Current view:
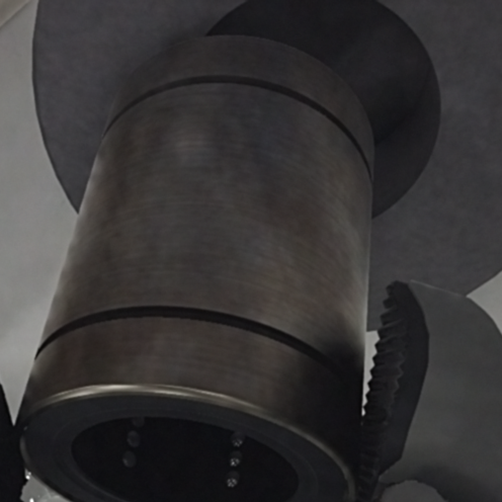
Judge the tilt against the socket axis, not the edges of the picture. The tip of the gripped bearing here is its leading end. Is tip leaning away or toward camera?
toward

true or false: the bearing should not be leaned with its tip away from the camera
false

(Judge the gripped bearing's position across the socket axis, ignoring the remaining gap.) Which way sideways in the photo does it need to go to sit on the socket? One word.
right

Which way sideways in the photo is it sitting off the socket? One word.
left

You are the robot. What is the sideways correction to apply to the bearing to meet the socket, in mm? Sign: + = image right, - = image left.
+12 mm

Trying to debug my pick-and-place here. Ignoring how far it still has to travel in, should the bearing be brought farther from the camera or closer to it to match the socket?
Closer

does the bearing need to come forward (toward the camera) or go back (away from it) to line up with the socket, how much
forward, 2 mm
